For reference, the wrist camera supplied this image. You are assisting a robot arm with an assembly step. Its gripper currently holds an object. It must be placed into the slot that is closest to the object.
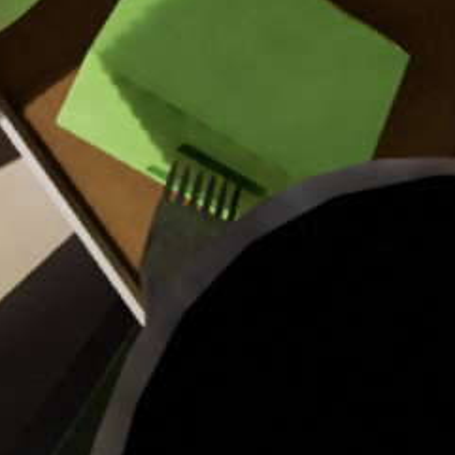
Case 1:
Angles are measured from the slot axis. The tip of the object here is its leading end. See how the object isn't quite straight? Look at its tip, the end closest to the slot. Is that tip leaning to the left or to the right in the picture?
Left
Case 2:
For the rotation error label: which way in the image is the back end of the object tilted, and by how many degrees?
Right, 11°
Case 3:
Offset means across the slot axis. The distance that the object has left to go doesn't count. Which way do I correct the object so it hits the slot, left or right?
right
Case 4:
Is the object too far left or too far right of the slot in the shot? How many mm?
Left, 2.7 mm
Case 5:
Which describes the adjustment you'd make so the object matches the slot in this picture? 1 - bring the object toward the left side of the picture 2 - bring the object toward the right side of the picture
2
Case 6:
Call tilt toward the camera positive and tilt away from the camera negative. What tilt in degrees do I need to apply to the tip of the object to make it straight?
-3°
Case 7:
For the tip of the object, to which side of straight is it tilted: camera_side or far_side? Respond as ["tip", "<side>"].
["tip", "camera_side"]
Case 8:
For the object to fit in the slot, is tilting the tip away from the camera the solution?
Yes
